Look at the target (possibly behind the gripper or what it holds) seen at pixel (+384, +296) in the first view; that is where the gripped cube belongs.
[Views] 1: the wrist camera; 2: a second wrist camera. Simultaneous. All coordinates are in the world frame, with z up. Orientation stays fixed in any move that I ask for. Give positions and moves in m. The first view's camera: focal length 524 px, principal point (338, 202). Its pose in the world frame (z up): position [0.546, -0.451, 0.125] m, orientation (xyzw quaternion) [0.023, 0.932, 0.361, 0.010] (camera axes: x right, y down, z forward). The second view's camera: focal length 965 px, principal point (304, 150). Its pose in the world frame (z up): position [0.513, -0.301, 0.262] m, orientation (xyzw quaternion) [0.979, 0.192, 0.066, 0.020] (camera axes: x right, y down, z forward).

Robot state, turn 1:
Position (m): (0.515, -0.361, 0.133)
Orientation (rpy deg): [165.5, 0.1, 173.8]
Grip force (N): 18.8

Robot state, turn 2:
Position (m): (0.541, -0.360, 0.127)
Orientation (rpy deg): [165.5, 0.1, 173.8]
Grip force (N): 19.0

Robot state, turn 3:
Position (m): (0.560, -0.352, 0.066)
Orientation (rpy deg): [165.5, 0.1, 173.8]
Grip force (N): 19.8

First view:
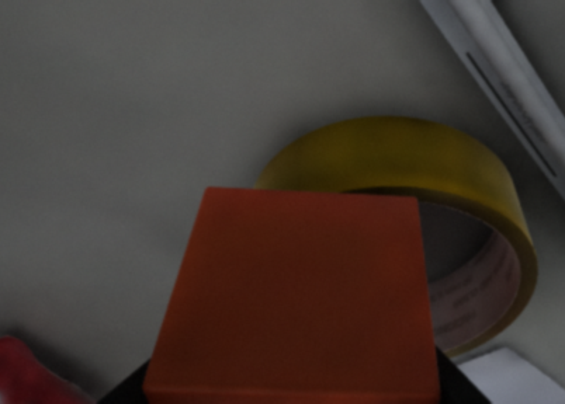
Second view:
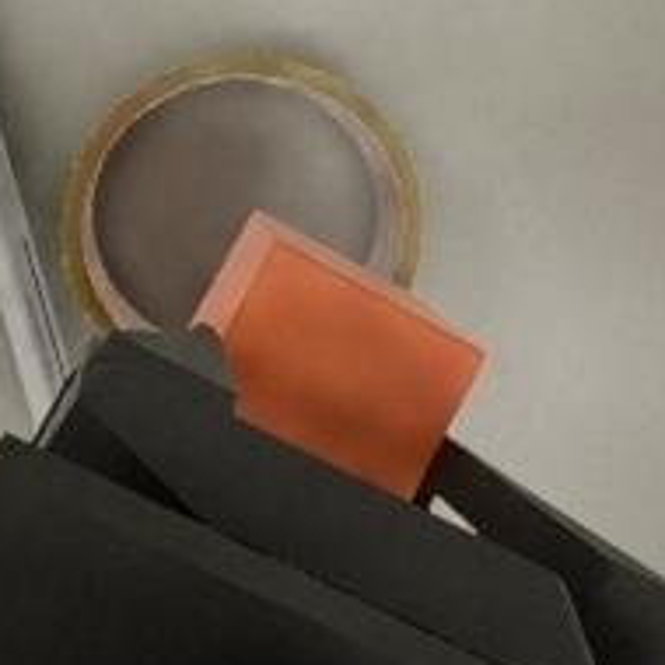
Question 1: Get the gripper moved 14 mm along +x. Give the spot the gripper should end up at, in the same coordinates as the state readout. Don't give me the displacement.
(0.574, -0.352, 0.066)
